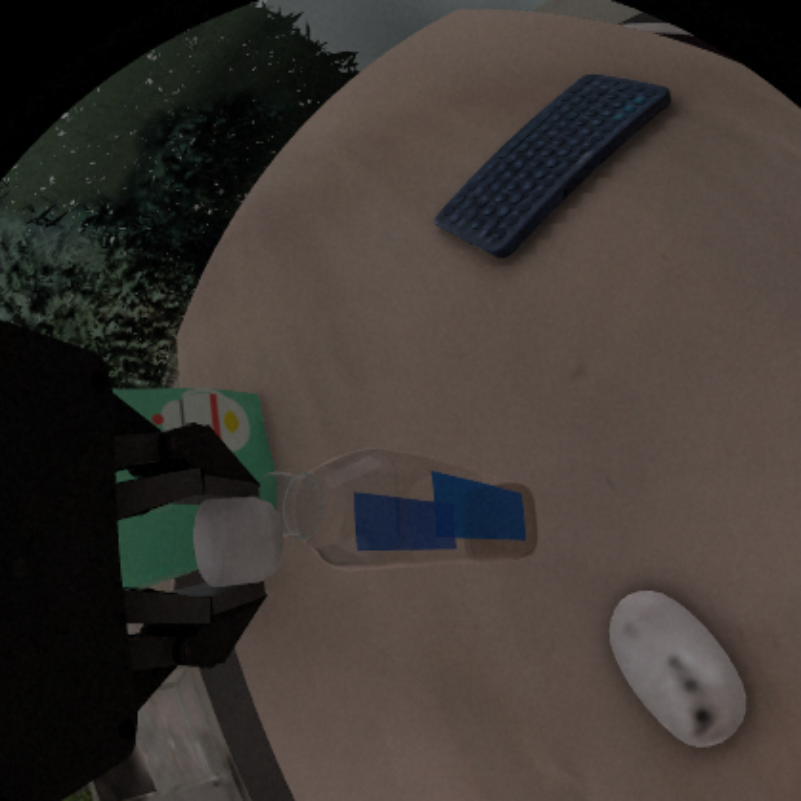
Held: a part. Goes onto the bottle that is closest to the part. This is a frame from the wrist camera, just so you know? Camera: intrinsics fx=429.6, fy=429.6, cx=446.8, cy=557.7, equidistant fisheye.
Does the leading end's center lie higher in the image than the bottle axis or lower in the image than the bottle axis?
lower

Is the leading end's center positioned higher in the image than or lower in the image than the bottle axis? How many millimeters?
lower, 13.7 mm

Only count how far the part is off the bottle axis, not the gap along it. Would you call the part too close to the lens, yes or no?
Yes

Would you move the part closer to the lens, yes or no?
No
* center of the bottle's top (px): x=270, y=503
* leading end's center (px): x=264, y=538
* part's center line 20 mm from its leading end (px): x=217, y=542
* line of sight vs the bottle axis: 59°
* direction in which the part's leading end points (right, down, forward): [0.60, -0.10, 0.79]
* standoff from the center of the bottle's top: 7.3 mm
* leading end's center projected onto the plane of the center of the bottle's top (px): x=280, y=538
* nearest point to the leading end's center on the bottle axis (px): x=255, y=502
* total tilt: 5°
